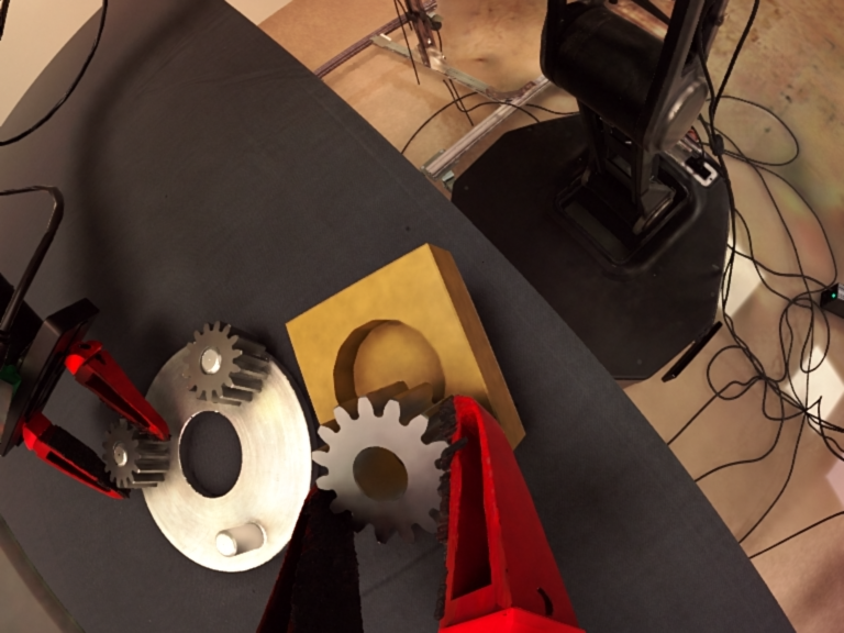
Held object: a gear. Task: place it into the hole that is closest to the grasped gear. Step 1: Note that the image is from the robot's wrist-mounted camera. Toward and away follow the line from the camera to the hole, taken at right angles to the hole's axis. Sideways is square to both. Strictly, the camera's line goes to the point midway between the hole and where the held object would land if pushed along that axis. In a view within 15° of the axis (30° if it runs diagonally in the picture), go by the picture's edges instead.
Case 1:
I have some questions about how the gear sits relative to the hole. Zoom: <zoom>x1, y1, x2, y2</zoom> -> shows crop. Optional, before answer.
<zoom>260, 290, 600, 630</zoom>
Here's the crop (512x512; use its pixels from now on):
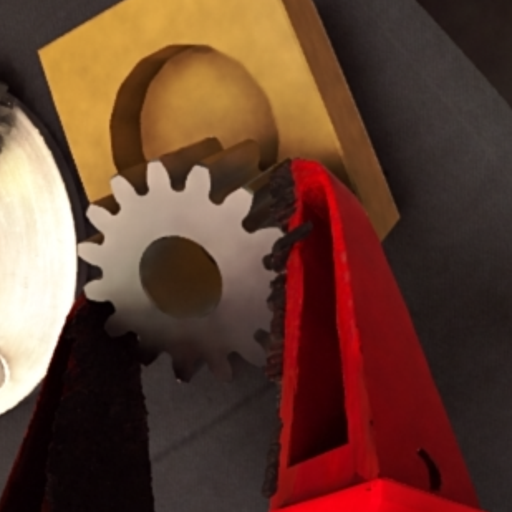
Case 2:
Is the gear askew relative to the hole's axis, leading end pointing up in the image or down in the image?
up
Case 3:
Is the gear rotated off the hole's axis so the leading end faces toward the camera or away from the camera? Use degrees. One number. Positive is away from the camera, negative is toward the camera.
+4
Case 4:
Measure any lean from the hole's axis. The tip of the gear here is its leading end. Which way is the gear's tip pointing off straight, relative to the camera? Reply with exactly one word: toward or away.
away
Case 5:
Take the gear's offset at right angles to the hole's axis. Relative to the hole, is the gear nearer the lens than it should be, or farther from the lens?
Nearer
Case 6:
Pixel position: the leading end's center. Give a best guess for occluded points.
[232, 236]
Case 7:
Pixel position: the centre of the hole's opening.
[188, 140]
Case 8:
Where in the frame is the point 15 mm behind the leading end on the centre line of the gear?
[203, 260]
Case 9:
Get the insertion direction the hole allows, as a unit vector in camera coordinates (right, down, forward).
[0.42, 0.01, 0.91]
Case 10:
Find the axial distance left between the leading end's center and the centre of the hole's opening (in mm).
9.6
